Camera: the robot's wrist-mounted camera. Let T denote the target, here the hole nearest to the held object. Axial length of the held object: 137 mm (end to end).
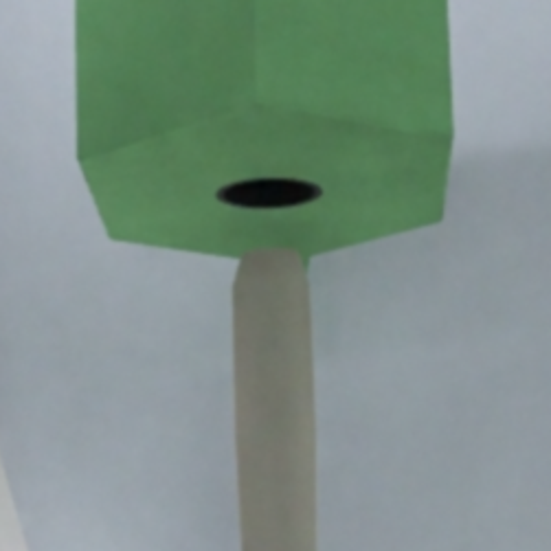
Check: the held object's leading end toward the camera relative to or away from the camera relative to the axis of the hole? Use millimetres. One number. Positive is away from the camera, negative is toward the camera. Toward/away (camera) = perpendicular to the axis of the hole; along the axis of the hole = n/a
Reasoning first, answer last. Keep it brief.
Leading end at x=269, y=248, hole at x=269, y=193
Gap along the axis ≈ 6.1 mm
Pushed straight in, it lands at x=268, y=209
Its miss has a component of 15.3 px away from the camera
Scale that way ≈ 2.69 px/mm
Offset = 15.3 / 2.69 = 5.7 mm
=> 5.7
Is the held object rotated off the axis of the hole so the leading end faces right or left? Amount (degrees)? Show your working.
Leading end at x=269, y=248
30 mm back along its center line: x=276, y=444
If it were straight, that would be at x=274, y=445
The difference has a component of 1.1 px right
At about 6.89 px/mm, that's 1.1 / 6.89 = 0.2 mm
Its tail end leans asin(0.2 / 30) = 0° that way
=> 0°
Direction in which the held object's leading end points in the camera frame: [-0.02, -0.99, 0.16]
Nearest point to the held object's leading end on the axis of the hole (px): x=270, y=234
